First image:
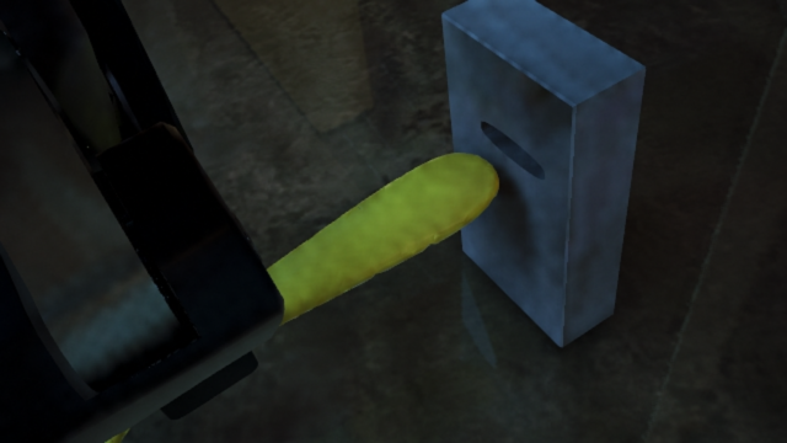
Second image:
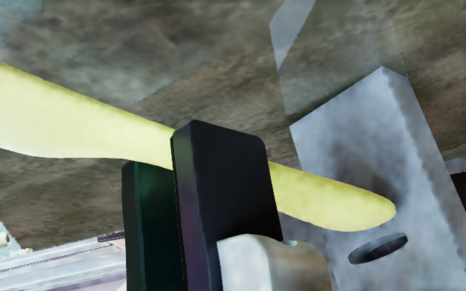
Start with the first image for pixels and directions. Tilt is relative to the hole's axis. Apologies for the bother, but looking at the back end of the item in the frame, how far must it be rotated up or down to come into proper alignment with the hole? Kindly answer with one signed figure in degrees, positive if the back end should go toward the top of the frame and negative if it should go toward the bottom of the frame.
+4°

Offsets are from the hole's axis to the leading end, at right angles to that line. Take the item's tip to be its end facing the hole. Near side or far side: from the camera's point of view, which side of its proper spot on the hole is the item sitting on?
Far side

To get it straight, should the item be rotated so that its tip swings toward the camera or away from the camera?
Away from the camera
